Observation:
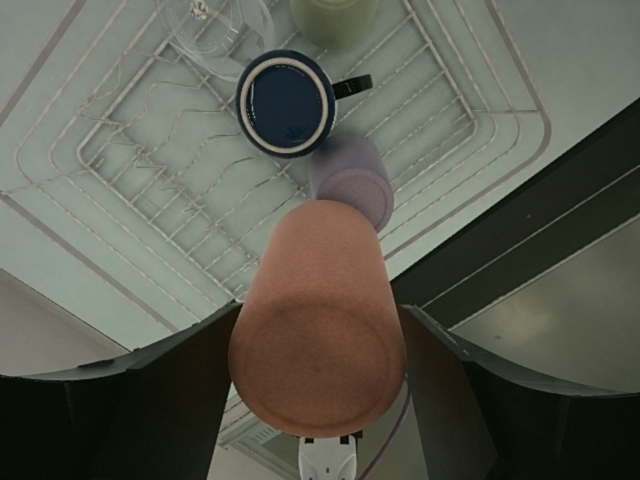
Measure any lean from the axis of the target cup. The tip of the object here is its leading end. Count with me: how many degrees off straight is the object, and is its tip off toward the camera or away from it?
9 degrees, away from the camera.
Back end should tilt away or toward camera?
away
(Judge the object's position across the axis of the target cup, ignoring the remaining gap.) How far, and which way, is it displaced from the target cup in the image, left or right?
26.8 mm left
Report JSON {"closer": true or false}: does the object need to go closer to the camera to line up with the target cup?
{"closer": true}
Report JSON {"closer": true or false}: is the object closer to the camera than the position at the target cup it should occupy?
{"closer": false}
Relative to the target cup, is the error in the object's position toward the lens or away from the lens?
Away from the lens
